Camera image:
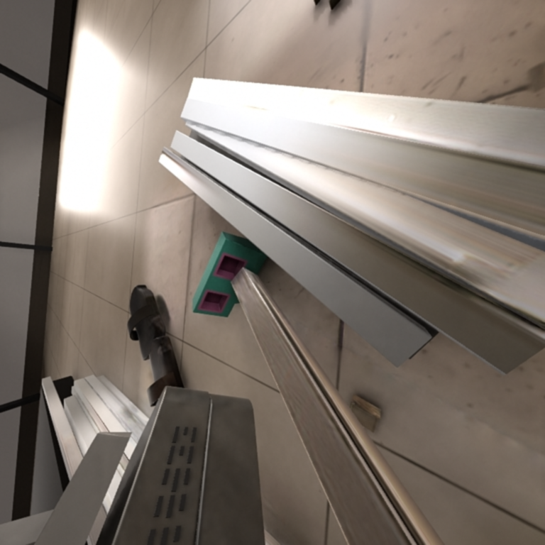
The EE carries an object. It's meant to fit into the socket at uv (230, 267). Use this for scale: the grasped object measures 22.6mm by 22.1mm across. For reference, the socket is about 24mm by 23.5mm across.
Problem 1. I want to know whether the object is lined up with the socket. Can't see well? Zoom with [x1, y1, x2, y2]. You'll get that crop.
[200, 220, 310, 330]
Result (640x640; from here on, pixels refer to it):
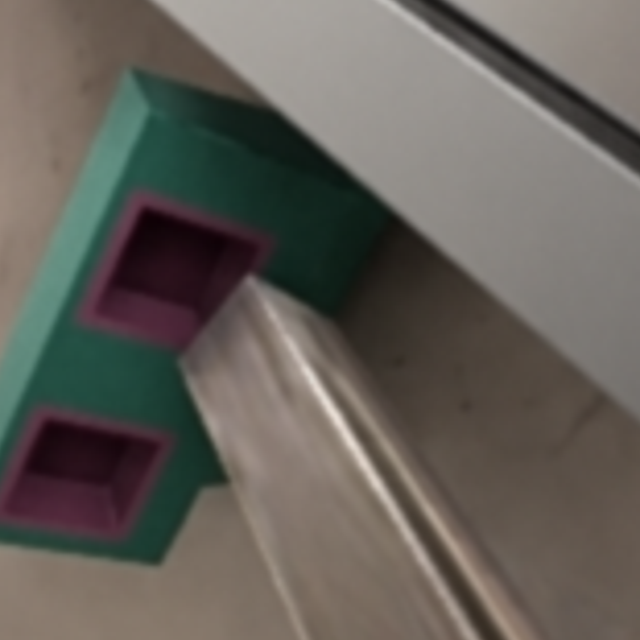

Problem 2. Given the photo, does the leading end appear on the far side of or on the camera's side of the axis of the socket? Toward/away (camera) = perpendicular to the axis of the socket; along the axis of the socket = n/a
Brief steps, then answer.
Leading end at x=258, y=342, socket at x=177, y=279
Gap along the axis ≈ 7.7 mm
Pushed straight in, it lands at x=248, y=322
Its miss has a component of 68.1 px away from the camera
Scale that way ≈ 4.46 px/mm
Offset = 68.1 / 4.46 = 15.3 mm
Final answer: Far side

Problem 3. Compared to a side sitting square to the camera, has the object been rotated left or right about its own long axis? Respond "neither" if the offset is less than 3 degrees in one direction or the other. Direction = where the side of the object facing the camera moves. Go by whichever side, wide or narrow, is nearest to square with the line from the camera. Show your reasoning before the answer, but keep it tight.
Across its leading end, its midline runs from x=222, y=385 to x=294, y=299
Square to the camera, that would run from x=206, y=371 to x=308, y=314
So it's rolled about 26° left
Final answer: Left

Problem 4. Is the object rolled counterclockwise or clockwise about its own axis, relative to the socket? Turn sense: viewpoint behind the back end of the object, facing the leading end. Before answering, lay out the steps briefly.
Across its leading end, its midline runs from x=222, y=385 to x=294, y=299
Matched to the socket, that would run from x=233, y=389 to x=283, y=294
So it's rolled about 13° clockwise
Final answer: Clockwise

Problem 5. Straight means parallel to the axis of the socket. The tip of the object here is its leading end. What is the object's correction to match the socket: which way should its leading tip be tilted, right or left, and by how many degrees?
Right, 2 degrees

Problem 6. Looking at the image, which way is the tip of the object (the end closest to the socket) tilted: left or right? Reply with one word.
left

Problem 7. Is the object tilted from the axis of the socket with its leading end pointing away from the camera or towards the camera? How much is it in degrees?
3 degrees towards
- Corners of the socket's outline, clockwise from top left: x=142, y=204, x=261, y=245, x=210, y=346, x=91, y=314
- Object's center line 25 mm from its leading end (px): x=301, y=418
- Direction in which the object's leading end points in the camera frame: [-0.42, -0.50, 0.76]
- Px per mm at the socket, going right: 5.4
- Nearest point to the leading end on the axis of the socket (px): x=185, y=298
